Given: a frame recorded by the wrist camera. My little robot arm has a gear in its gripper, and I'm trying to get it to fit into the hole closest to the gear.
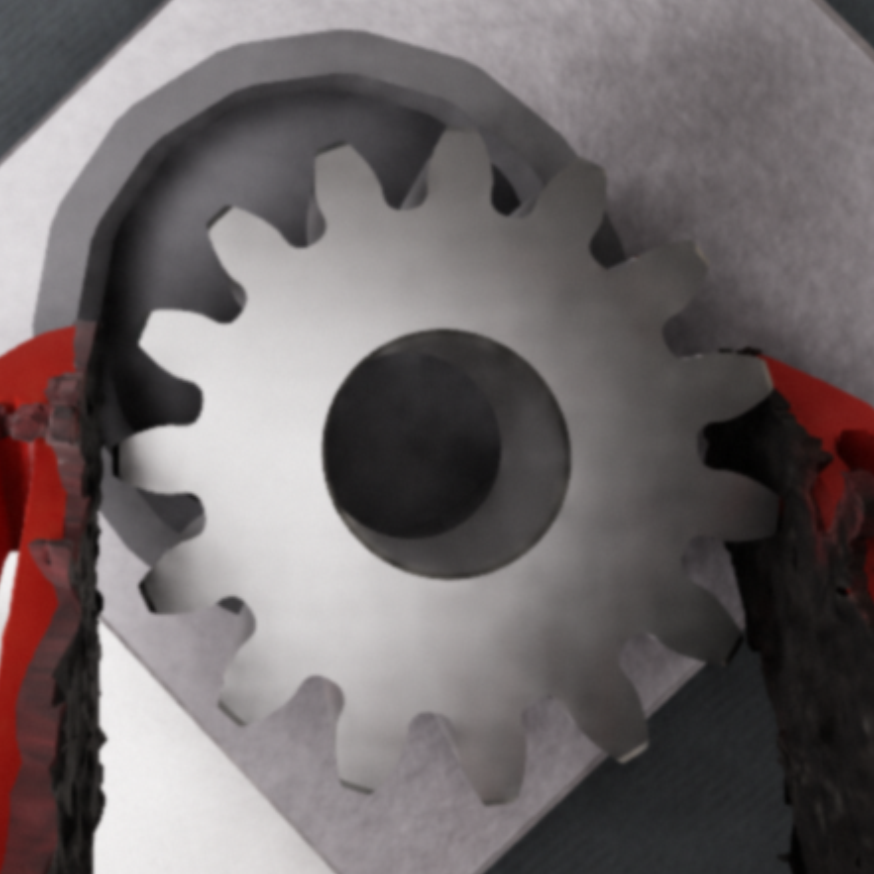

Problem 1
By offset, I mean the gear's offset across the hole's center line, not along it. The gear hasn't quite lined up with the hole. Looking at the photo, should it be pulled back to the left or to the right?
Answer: It should be pulled back to the left.

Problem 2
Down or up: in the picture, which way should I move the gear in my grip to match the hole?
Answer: up

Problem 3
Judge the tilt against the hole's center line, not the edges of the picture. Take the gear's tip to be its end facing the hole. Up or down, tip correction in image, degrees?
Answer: Up 8.0°
